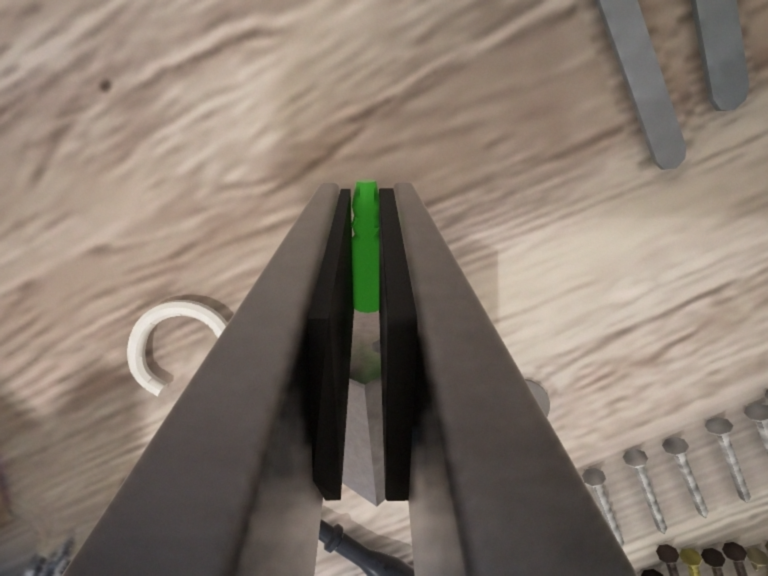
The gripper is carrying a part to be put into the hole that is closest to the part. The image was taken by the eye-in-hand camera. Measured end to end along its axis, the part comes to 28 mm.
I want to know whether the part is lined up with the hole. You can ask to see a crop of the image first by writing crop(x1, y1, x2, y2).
crop(290, 150, 500, 360)
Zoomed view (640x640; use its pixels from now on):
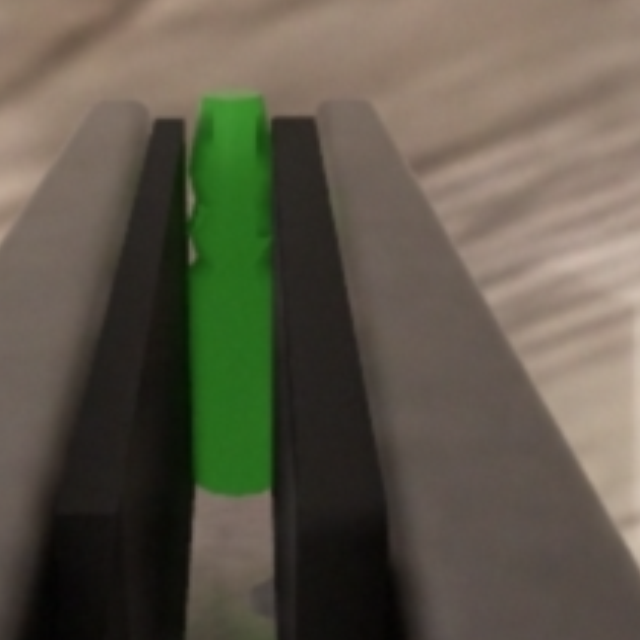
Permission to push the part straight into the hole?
Not yet. Tilt the part's rear end 4 degrees left and 9 degrees away from the camera, pivoting on its leading end. Shift the part 4.4 mm right and 5.6 mm towards the camera. Then push it straight in.
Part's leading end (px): (237, 476)
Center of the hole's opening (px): (308, 594)
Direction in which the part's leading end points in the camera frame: [0.00, 0.91, 0.41]
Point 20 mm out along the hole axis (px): (285, 321)
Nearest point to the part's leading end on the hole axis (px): (300, 494)
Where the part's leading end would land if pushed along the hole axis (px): (246, 571)
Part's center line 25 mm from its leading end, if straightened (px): (204, 134)
